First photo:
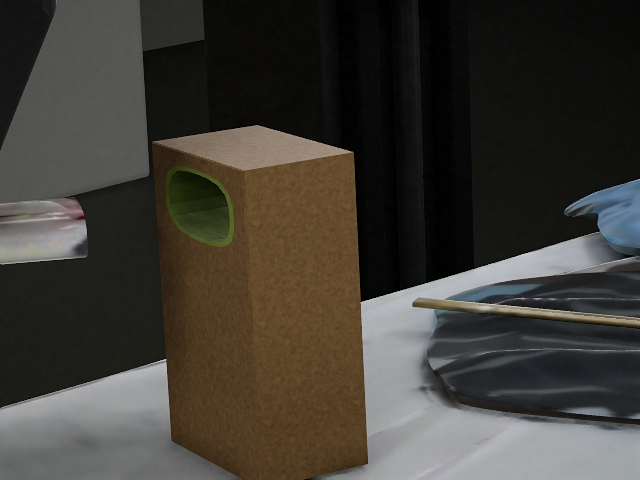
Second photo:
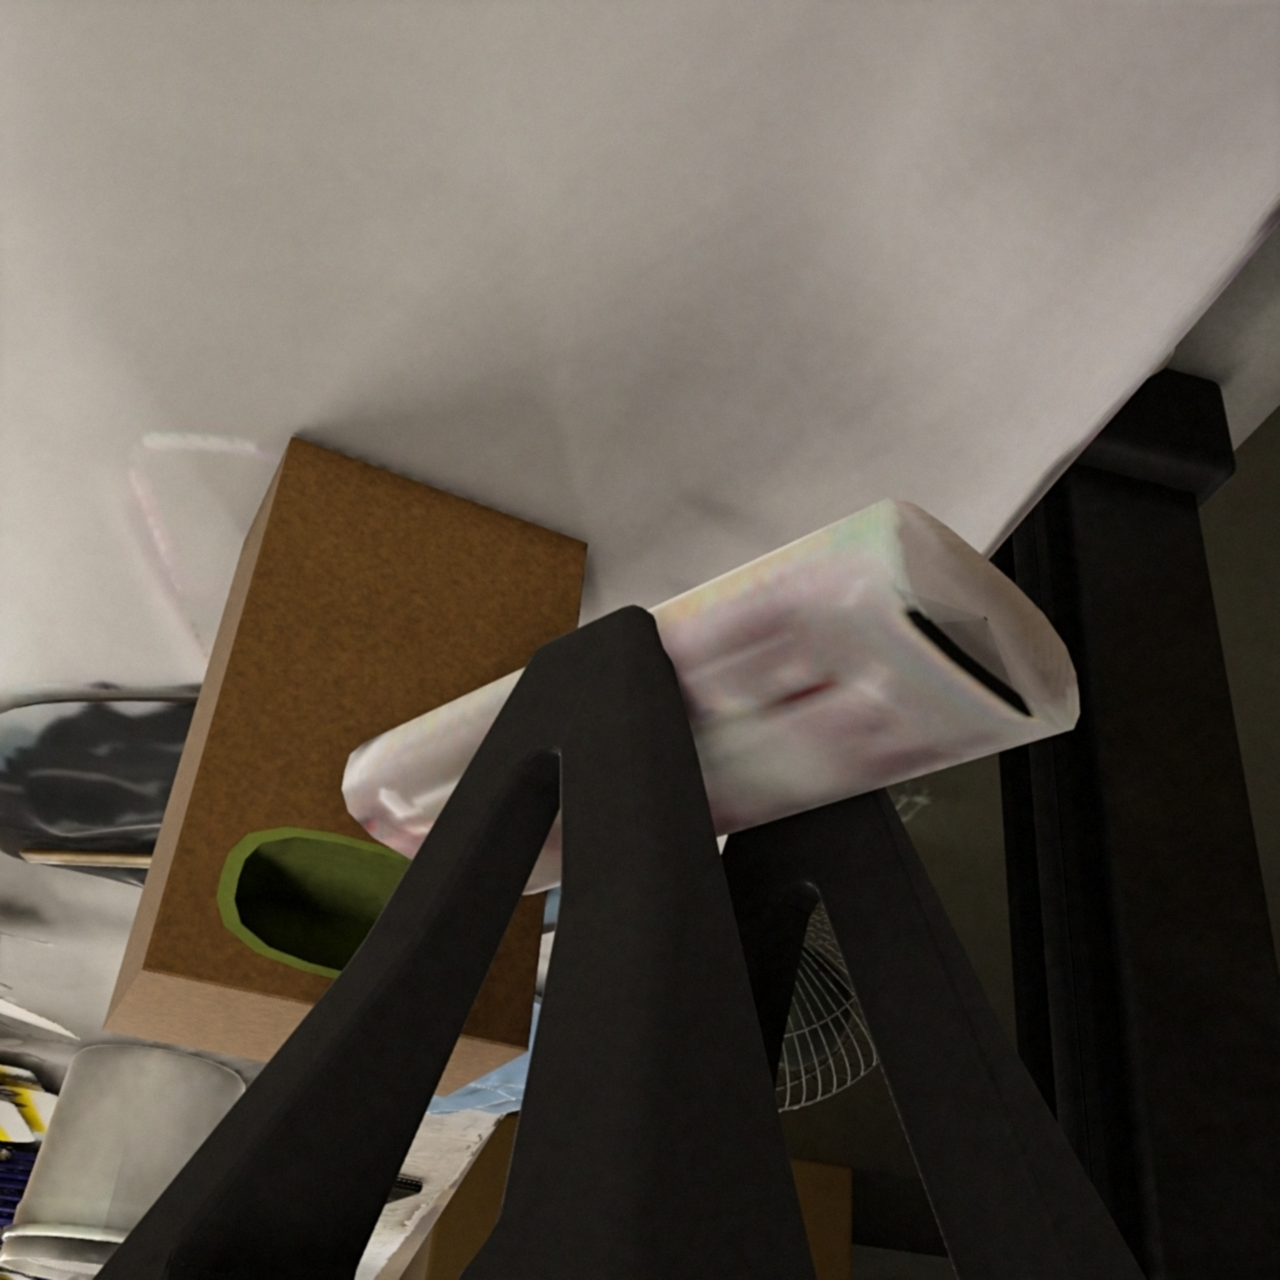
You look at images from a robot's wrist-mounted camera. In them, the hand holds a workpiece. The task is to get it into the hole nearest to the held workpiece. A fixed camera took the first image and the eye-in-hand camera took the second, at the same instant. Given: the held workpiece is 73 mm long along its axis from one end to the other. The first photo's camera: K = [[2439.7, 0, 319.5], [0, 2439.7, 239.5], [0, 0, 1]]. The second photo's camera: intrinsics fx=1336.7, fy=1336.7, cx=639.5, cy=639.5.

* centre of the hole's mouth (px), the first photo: [198, 206]
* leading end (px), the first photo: [80, 226]
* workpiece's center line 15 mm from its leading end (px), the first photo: [24, 231]
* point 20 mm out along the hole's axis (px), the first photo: [134, 217]
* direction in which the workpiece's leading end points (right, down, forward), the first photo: [0.98, -0.08, 0.20]
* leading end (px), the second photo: [451, 820]
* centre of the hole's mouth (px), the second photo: [363, 911]
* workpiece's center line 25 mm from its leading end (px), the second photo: [596, 765]
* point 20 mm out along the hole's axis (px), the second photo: [409, 865]
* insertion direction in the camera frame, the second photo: [-0.46, 0.45, 0.77]
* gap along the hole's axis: 36 mm
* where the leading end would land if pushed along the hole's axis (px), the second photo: [360, 911]
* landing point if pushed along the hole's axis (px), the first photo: [199, 206]
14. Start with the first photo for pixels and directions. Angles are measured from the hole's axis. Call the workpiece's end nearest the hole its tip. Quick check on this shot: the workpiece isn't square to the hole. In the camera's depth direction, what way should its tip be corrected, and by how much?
Away from the camera, 18°
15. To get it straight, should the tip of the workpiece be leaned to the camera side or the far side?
Lean it 18° to the far side.
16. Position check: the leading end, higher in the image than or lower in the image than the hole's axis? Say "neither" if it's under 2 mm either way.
neither
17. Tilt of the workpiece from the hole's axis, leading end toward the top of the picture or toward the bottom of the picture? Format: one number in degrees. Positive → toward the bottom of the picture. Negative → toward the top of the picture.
5
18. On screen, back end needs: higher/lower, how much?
Lower, 5°
